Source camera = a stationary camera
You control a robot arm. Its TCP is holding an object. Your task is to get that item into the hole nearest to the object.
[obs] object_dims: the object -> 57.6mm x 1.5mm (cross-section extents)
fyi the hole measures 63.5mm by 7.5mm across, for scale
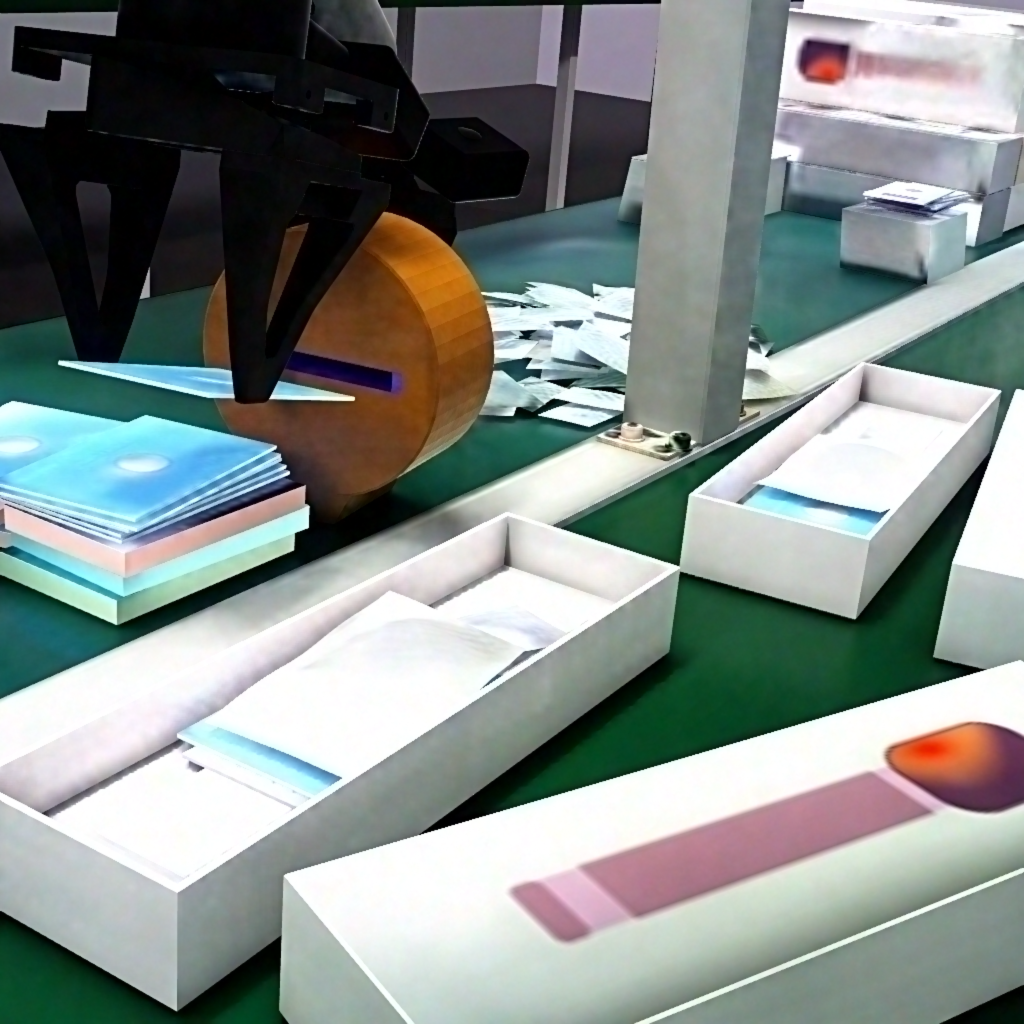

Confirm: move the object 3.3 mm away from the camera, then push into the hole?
No. Tilt the object's tail end 14° down in the image and 6° away from the camera, pivoting on its leading end. Then make that move, and push it straight in.

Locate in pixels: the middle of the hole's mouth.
(316, 365)

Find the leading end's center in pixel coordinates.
(285, 384)

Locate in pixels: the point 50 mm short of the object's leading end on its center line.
(202, 381)

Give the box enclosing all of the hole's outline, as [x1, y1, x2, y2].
[244, 340, 392, 392]

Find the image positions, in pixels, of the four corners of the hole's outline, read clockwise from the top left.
(244, 340), (392, 372), (391, 392), (244, 359)

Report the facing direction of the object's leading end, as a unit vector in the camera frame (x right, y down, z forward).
[0.42, -0.05, 0.91]

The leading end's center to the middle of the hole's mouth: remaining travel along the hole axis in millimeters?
27.2 mm

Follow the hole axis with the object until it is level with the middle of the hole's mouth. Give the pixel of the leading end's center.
(325, 367)

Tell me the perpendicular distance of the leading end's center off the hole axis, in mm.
3.8 mm
